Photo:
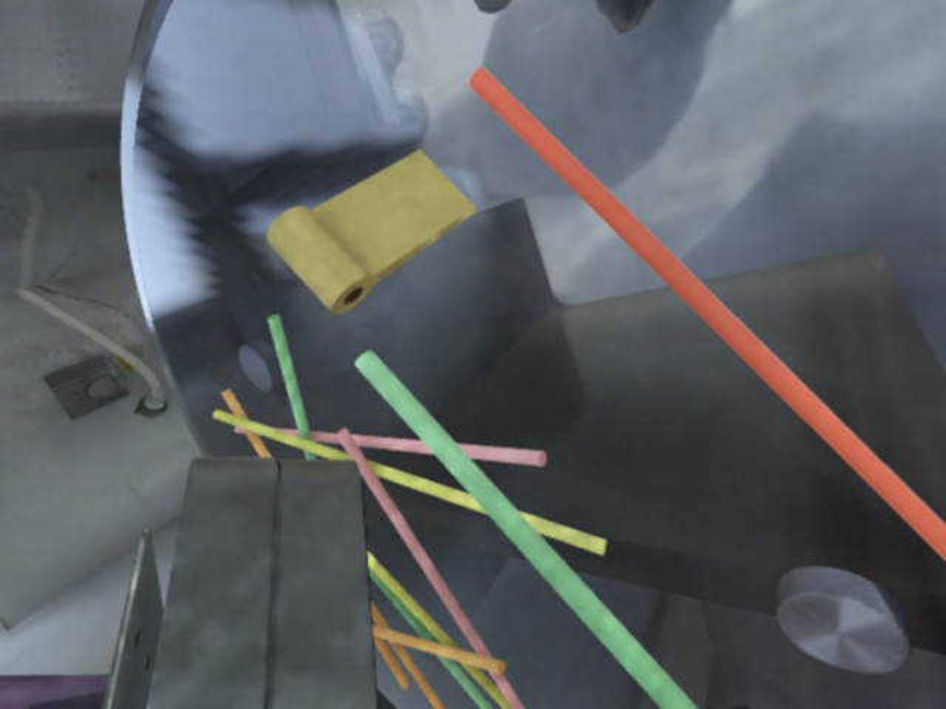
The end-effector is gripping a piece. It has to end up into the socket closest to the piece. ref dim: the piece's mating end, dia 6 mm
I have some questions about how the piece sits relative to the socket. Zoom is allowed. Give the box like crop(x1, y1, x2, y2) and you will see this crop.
crop(240, 260, 460, 480)
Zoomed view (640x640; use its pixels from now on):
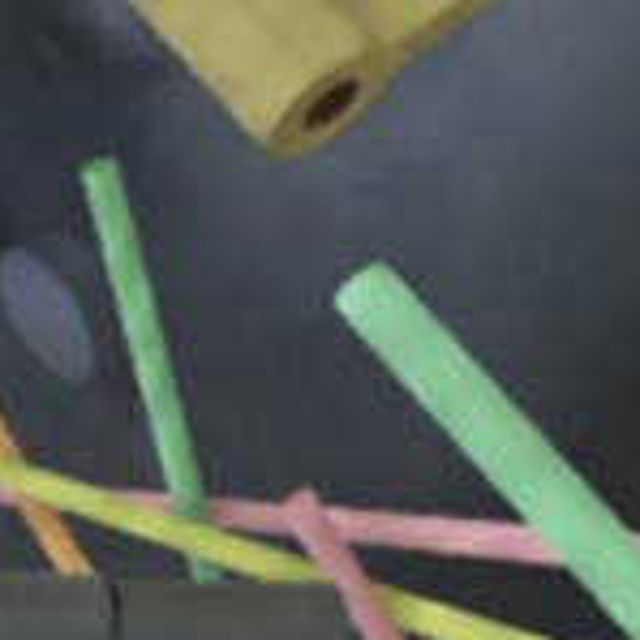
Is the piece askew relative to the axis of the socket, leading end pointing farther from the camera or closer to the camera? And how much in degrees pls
Farther, 8°
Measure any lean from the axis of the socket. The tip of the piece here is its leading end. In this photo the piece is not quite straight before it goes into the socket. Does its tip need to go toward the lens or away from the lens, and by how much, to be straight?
Toward the lens, 8°
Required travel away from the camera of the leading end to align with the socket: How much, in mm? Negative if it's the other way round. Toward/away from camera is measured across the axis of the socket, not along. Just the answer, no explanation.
2
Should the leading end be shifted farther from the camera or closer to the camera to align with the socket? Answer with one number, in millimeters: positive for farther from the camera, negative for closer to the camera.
2
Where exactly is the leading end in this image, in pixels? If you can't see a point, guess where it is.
(361, 286)
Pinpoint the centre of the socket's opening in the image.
(331, 104)
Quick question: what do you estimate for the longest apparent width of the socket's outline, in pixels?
69 px
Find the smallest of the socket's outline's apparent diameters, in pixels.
24 px
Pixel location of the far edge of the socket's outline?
(338, 114)
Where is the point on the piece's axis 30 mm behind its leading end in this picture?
(574, 521)
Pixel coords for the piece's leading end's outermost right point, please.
(385, 264)
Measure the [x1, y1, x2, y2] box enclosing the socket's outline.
[304, 80, 358, 127]
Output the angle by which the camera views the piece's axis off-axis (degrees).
69°
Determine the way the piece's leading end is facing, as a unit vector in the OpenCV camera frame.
[-0.68, -0.70, 0.21]
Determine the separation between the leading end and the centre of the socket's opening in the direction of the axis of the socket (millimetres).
16 mm
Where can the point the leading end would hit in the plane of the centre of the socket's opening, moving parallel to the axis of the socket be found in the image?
(251, 164)
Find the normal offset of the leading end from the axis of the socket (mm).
10 mm
